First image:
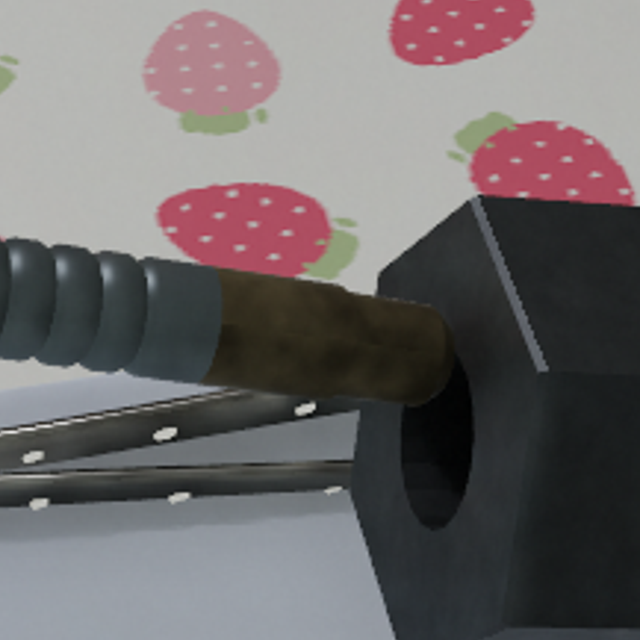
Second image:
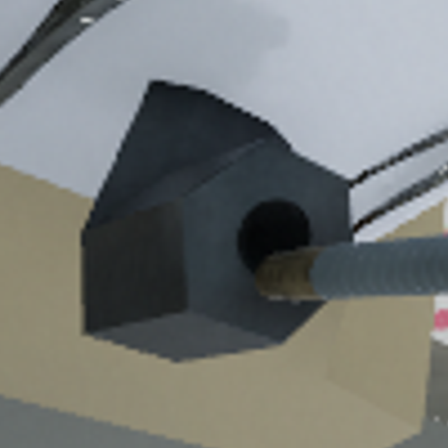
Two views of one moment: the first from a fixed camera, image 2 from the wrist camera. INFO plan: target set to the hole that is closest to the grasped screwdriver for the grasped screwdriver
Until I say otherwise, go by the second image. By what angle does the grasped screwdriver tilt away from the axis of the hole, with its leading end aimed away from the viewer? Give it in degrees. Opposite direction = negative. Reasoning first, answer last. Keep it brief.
If it were straight, the grasped screwdriver would be seen about 30° from end-on
It's seen about 29° from end-on
Its back end leans 30 - 29 = 1° toward the viewer, so its leading end points away from the viewer
Final answer: 1
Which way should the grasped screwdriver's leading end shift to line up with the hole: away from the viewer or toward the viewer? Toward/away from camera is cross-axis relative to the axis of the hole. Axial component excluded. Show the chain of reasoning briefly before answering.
The second image: leading end at (272, 276), hole at (275, 238)
The first image: leading end at (438, 357), hole at (435, 436)
Let g be the gap along the axis, d the offset away from the second image's camera, and s the offset downward in the second image
s ≈ 6.1 mm
In the second image it looks -1.4 mm out along the axis: 0.51 g + 0.86 d - 0.03 s = -1.4
In the first image it looks 0.0 mm out along the axis: 0.92 g + 0.38 d - 0.08 s = 0.0
Solving: g = 1.5 mm, d = -2.3 mm
Final answer: Away
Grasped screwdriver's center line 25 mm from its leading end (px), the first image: (102, 311)
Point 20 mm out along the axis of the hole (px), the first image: (168, 425)
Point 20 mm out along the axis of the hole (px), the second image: (344, 219)
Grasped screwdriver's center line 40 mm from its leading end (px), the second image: (423, 265)
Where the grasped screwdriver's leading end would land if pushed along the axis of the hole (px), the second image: (267, 277)
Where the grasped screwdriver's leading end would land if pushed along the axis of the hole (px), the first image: (457, 358)
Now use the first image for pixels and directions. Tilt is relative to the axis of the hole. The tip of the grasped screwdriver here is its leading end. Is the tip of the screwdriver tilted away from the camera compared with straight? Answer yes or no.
yes
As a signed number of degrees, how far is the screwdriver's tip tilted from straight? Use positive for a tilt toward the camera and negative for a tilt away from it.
-2°
